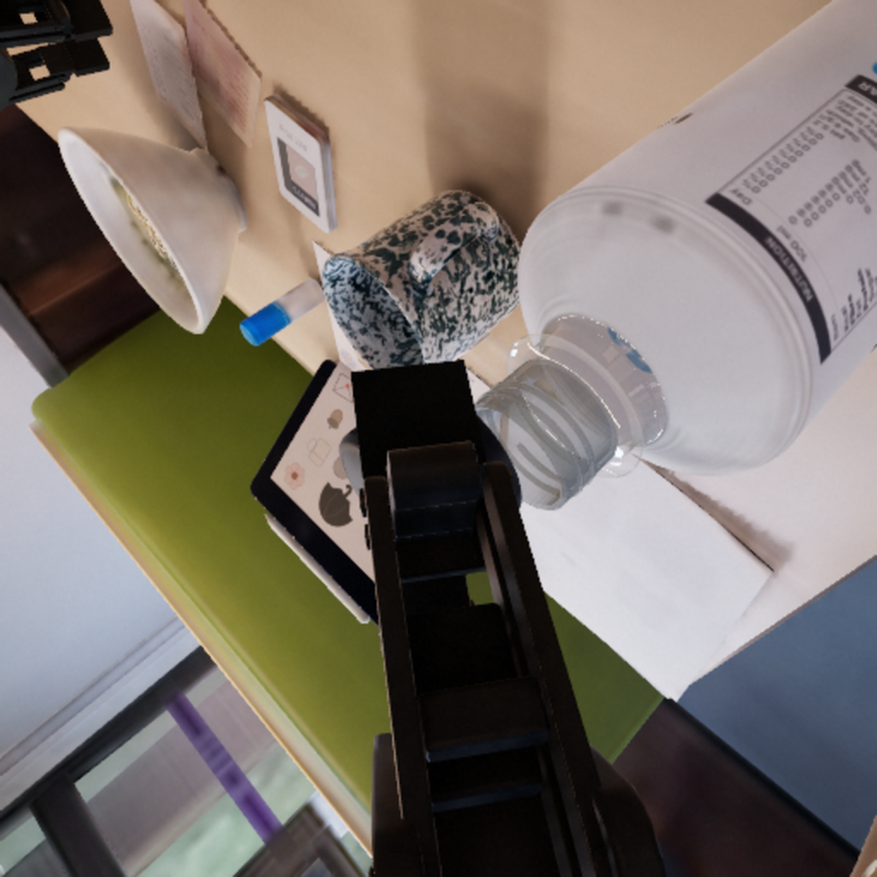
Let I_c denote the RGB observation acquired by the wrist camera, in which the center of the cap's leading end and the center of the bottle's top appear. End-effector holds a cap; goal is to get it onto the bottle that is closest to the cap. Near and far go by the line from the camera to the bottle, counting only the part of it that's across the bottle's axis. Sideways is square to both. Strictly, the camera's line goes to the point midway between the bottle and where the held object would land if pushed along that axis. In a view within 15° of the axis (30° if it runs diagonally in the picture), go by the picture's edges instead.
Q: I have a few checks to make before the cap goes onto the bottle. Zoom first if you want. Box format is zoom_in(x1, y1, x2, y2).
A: zoom_in(390, 300, 660, 570)
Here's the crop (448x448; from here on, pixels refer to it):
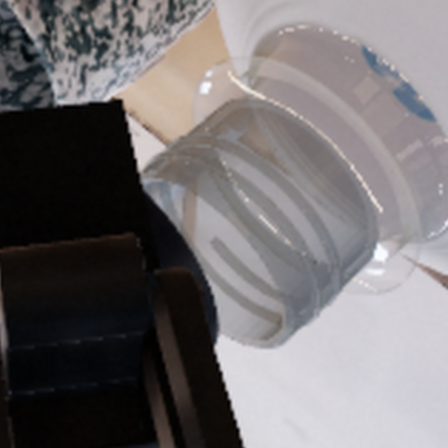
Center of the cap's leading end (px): (118, 247)
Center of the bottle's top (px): (203, 264)
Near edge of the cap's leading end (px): (161, 205)
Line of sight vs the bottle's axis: 65°
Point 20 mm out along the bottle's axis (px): (72, 380)
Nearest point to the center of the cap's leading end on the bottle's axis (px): (171, 293)
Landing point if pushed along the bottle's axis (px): (150, 220)

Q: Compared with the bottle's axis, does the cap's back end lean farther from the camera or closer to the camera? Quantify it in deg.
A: 0°

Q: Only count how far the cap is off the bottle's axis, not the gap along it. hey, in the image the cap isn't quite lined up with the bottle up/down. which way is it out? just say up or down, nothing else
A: up

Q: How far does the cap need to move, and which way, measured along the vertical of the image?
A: 7.6 mm toward the bottom

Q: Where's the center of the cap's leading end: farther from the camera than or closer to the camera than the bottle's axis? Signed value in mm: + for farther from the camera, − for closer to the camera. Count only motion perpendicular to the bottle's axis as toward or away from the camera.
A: +2.8

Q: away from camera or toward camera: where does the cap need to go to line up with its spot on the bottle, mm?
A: toward camera, 2.8 mm

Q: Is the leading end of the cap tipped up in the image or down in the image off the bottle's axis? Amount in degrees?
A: 0°
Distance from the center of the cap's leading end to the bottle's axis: 8.1 mm
